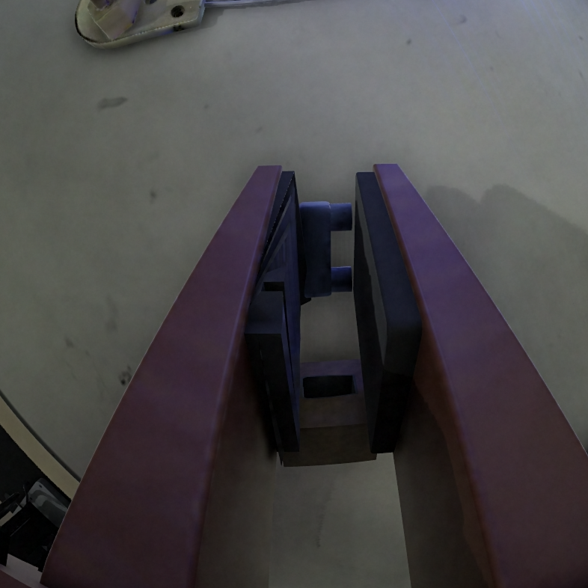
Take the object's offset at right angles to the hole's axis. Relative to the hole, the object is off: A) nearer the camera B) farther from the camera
B

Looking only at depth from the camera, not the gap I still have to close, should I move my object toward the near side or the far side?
Toward the near side.

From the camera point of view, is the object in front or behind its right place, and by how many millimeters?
Behind, 8.2 mm

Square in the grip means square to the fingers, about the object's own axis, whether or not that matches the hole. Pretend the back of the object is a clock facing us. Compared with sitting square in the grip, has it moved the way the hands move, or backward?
It has moved backward, 3°.

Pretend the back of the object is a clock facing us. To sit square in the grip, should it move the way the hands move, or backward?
It should move the way the hands move, 3°.

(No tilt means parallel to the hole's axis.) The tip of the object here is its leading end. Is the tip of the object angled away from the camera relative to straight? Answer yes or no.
no
